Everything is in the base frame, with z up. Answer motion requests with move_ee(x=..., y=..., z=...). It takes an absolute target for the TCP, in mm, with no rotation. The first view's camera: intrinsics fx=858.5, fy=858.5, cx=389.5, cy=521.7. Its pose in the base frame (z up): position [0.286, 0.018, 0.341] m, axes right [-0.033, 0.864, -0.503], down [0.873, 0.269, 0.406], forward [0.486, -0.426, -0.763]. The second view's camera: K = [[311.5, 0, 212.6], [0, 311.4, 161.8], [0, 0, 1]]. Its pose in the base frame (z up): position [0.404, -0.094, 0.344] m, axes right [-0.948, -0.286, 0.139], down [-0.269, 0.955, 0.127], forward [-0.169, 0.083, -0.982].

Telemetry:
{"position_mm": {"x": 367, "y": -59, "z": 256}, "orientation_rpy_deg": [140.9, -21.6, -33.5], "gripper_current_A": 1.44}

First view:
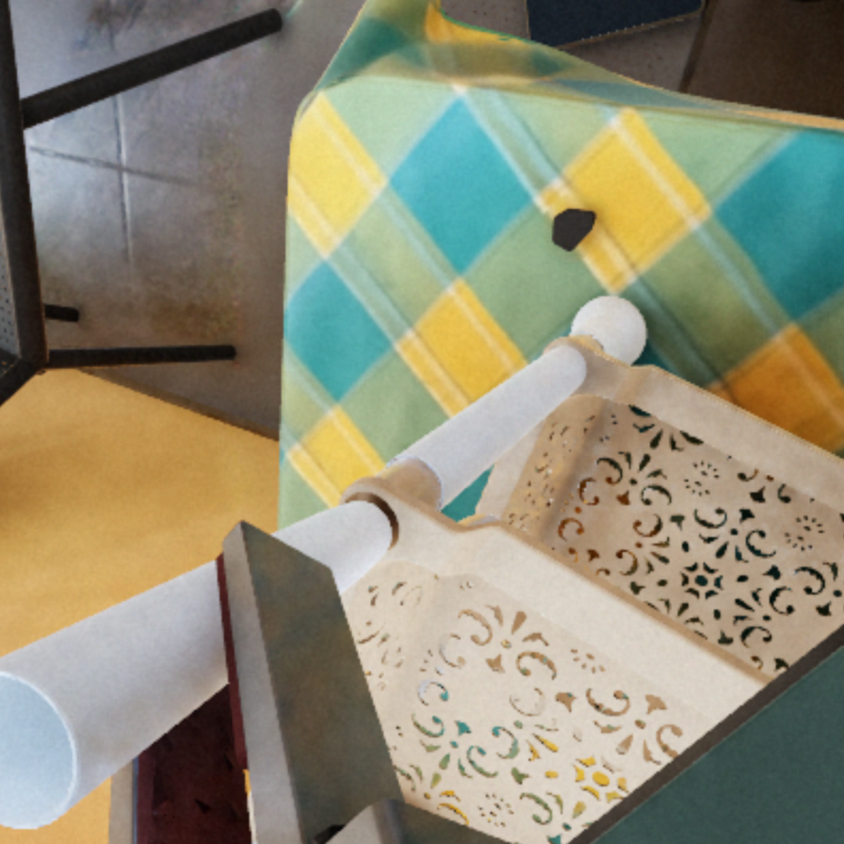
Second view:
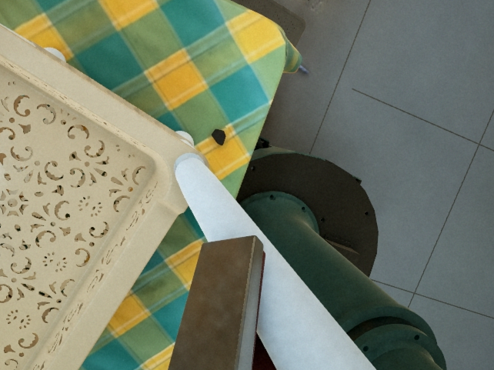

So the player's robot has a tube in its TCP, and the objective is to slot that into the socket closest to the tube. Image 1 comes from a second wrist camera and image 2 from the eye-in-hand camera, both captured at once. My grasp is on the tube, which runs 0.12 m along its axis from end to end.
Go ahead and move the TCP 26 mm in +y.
move_ee(x=367, y=-33, z=256)

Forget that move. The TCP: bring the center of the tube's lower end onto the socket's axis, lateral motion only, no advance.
move_ee(x=367, y=-60, z=256)

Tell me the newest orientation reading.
[140.9, -21.6, -33.5]
